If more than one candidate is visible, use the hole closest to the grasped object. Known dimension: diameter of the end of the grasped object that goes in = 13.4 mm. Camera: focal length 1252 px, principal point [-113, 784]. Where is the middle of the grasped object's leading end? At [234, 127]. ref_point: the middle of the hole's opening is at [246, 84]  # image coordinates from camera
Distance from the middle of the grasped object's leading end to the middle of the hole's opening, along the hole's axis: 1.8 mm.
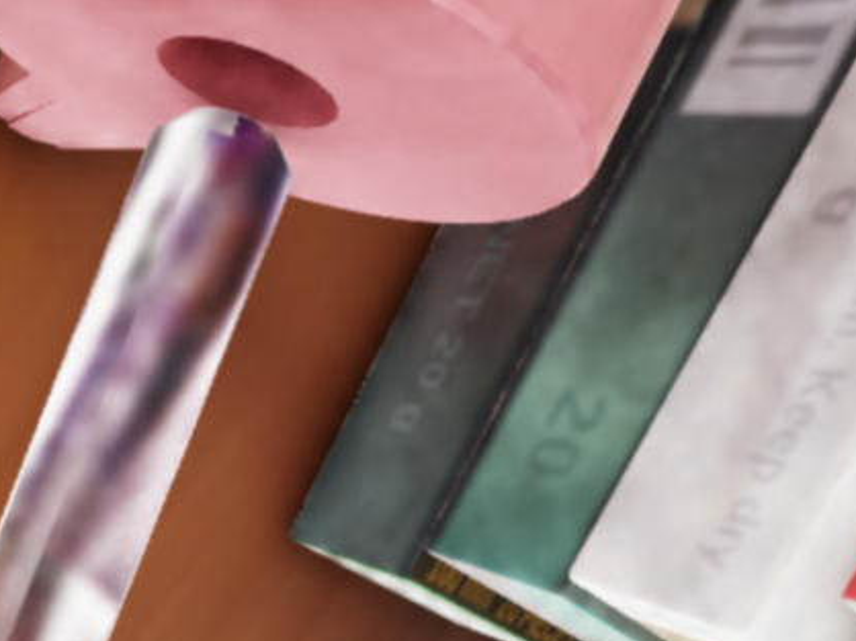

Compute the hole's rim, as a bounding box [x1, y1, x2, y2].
[157, 36, 338, 128]

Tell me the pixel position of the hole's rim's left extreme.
[156, 49]

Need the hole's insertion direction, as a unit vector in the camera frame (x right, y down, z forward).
[0.36, -0.90, -0.26]

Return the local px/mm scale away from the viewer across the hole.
4.2

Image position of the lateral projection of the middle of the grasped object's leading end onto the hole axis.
[236, 106]

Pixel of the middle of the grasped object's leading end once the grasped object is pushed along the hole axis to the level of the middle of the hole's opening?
[242, 106]

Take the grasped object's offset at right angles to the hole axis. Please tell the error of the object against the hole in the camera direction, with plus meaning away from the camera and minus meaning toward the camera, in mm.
+5 mm

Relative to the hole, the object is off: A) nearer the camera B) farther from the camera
B

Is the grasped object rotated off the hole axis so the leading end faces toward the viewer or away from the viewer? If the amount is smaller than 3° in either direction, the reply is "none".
none

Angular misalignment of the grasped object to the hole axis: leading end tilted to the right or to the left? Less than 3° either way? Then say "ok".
ok
